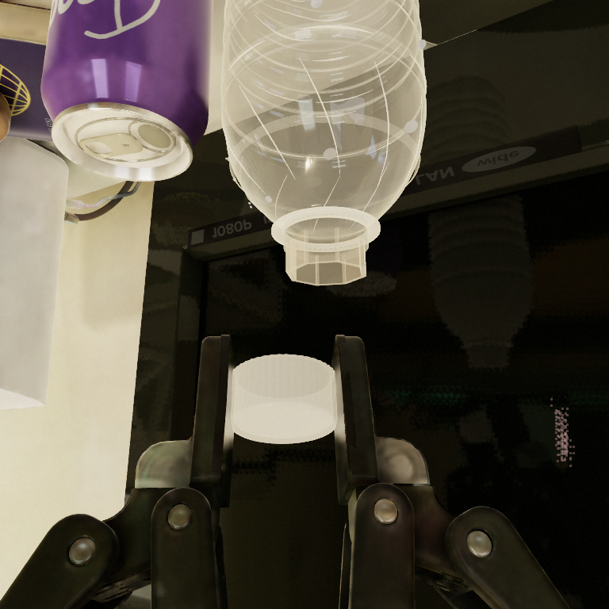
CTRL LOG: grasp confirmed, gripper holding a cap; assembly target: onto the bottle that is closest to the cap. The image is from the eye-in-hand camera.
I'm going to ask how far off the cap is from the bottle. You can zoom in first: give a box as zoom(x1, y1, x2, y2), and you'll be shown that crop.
zoom(110, 190, 420, 500)
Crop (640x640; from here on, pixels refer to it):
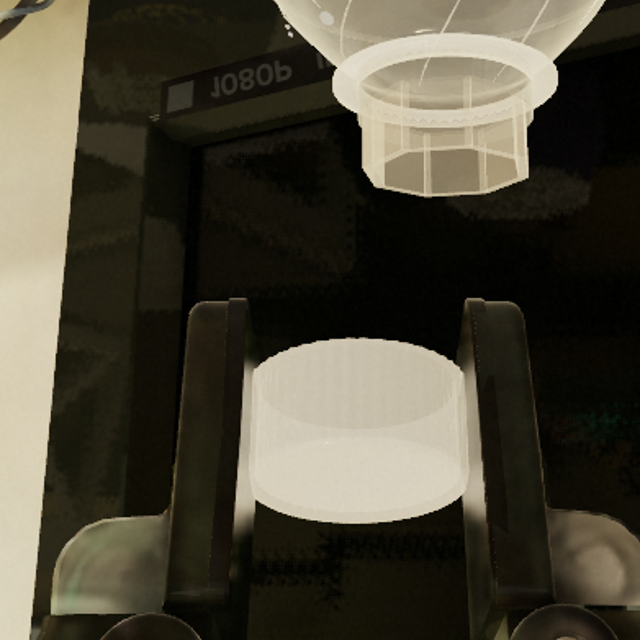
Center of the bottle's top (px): x=447, y=172
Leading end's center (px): x=357, y=389
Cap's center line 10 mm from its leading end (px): x=357, y=461
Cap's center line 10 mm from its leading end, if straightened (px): x=357, y=467
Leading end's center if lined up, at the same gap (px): x=452, y=389
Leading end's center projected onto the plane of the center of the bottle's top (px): x=357, y=172

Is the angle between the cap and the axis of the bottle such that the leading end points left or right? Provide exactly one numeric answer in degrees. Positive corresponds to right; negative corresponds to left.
-1

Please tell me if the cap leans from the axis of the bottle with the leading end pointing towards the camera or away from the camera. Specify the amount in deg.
20° away

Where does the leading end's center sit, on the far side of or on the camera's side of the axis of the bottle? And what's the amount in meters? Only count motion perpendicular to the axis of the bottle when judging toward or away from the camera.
0.0005 m to the camera's side

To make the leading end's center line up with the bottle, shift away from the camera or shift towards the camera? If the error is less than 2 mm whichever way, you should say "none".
none
